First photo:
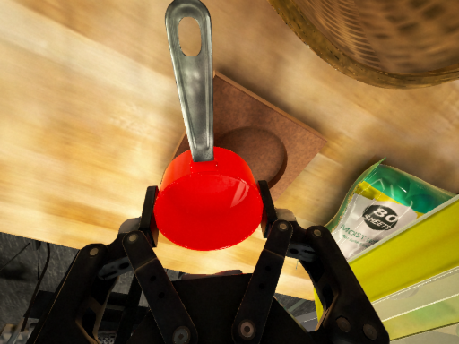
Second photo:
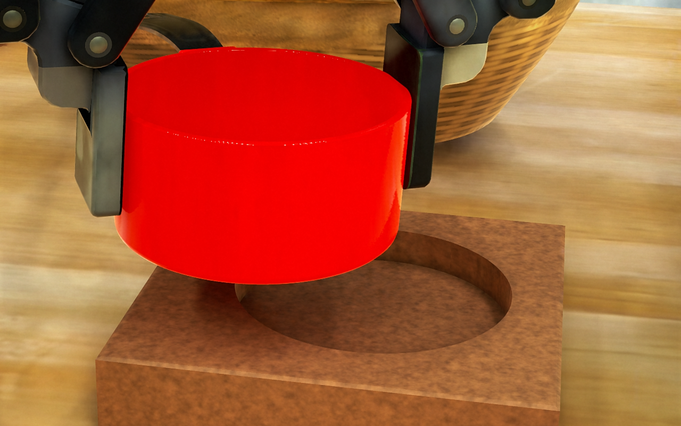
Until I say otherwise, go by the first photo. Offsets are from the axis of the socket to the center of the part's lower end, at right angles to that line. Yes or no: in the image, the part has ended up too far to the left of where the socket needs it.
Yes
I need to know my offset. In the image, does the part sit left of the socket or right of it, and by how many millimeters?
Left of it, 33.2 mm
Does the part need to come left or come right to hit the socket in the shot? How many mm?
Right, 33.2 mm
